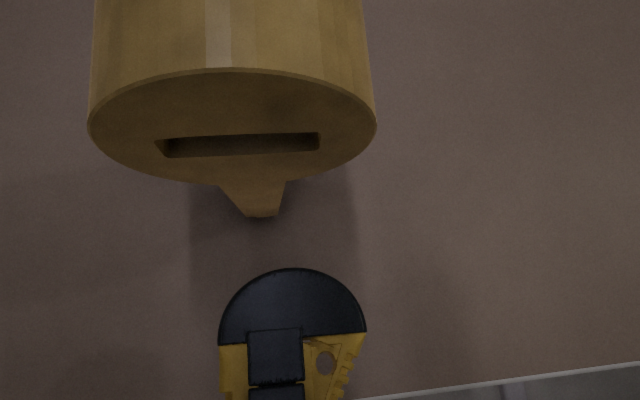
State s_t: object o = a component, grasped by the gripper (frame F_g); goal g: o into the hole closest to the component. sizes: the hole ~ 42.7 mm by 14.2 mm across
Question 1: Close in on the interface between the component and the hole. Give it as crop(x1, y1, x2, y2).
crop(90, 50, 440, 400)
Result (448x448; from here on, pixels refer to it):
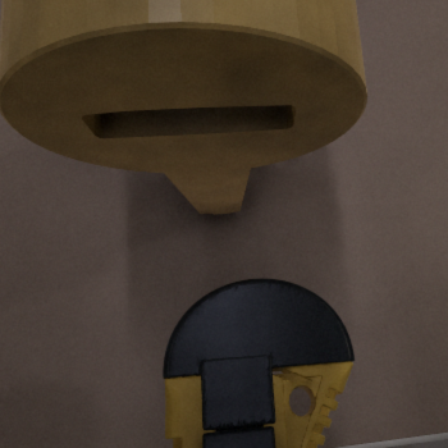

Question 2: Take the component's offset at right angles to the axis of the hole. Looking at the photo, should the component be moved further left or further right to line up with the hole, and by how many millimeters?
Further left, 11.4 mm

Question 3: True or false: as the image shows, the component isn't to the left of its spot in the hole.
True

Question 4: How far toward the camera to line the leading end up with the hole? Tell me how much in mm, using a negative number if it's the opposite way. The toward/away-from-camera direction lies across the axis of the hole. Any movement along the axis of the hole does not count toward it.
+15.3

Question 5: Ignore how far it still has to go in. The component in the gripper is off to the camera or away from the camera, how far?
Away from the camera, 15.3 mm.

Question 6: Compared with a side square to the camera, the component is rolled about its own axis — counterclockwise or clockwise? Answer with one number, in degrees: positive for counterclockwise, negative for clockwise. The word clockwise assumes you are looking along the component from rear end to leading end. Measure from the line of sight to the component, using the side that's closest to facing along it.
-1

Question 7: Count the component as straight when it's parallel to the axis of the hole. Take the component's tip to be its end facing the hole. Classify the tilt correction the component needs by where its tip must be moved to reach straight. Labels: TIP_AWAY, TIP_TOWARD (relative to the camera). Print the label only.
TIP_TOWARD

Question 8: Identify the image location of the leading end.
[254, 282]

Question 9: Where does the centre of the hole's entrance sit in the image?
[193, 121]

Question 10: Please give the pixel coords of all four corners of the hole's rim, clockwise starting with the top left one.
[77, 113], [297, 102], [292, 129], [97, 139]

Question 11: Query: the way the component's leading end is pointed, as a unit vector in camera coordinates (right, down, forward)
[-0.09, -0.92, 0.37]

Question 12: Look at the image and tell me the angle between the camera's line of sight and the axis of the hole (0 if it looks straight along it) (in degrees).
67°

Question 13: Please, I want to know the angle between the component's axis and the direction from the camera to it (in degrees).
77°

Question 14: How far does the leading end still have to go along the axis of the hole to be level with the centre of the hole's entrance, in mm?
32.4 mm

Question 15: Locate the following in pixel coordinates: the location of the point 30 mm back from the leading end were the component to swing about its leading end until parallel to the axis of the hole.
[263, 426]

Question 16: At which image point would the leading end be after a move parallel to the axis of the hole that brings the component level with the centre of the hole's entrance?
[245, 145]
